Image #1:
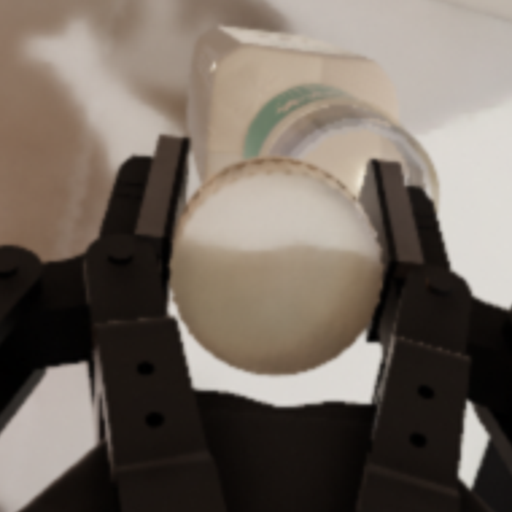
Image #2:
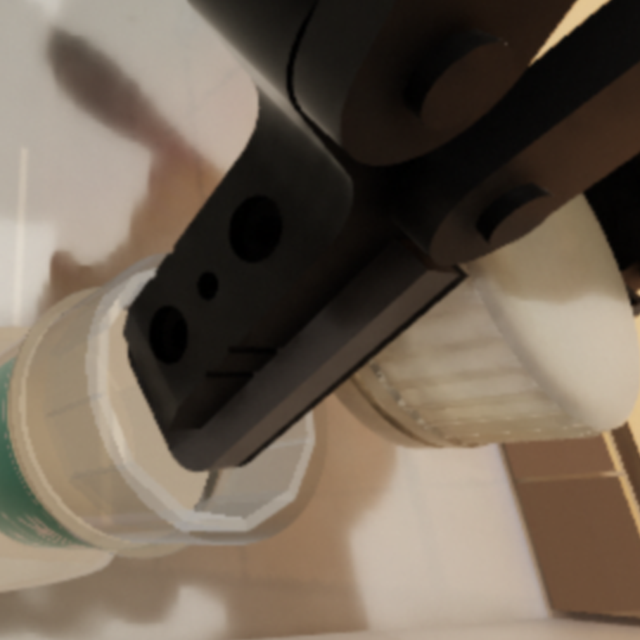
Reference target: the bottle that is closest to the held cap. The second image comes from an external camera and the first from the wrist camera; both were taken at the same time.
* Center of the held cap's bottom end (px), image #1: (273, 253)
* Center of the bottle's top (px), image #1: (357, 202)
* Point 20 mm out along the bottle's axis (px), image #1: (381, 226)
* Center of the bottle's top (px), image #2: (213, 384)
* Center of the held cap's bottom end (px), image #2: (381, 289)
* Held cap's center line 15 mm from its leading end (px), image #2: (505, 255)
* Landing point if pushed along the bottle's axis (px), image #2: (304, 319)
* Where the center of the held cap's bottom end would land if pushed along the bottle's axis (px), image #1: (264, 234)
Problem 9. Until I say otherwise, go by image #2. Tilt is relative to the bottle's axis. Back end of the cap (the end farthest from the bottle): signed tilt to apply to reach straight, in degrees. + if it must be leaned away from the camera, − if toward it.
-5°
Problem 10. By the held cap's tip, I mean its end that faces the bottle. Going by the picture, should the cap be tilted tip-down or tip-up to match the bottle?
tip-down
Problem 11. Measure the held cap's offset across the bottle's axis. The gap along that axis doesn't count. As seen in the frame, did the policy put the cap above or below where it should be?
Above
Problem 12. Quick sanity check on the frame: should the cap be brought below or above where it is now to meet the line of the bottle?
Below
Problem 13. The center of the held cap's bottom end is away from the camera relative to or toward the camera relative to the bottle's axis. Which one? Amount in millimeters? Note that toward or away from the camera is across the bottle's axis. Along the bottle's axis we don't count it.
Away, 21.8 mm
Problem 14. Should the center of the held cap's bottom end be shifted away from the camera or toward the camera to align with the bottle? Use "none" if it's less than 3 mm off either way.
Toward
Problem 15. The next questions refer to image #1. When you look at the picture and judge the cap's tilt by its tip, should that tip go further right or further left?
The tip should go further left.
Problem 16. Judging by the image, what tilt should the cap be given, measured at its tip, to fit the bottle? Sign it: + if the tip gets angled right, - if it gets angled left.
-5°
